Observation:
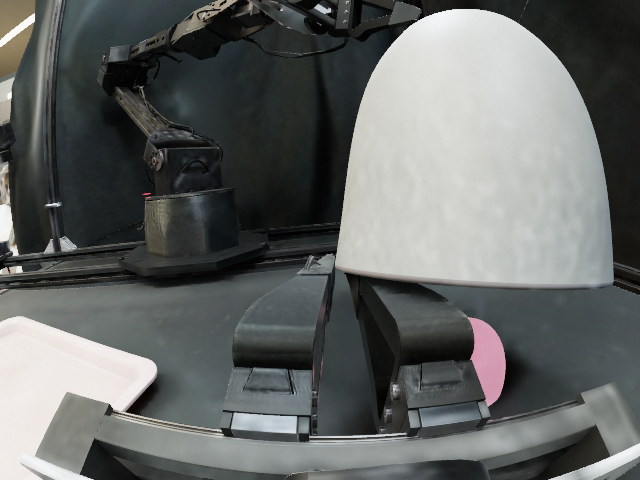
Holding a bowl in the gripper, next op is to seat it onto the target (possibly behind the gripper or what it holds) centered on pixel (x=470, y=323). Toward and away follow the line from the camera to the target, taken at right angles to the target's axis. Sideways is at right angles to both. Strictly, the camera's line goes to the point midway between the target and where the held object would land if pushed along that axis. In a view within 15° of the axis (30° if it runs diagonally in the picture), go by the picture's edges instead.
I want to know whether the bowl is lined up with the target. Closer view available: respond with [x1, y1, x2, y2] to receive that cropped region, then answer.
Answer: [230, 90, 620, 480]
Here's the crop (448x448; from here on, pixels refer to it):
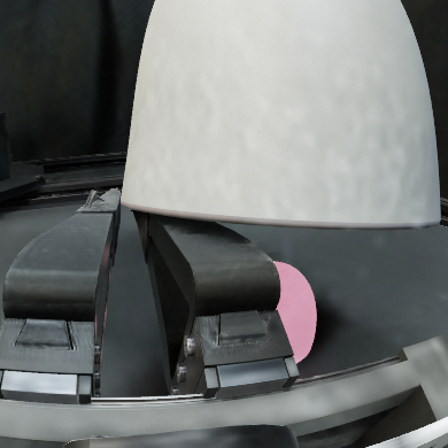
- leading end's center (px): [280, 214]
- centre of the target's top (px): [275, 267]
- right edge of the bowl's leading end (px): [428, 221]
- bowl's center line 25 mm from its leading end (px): [283, 149]
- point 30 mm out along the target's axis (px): [282, 197]
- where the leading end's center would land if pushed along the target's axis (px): [274, 270]
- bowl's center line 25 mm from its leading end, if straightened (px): [283, 149]
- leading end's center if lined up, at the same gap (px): [281, 212]
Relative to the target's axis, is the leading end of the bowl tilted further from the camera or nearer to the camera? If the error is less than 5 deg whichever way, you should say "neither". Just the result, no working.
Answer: nearer
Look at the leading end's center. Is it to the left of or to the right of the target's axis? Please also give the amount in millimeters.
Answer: 0.4 mm left
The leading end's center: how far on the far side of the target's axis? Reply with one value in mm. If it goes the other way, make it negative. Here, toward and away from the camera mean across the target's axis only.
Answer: -2.5
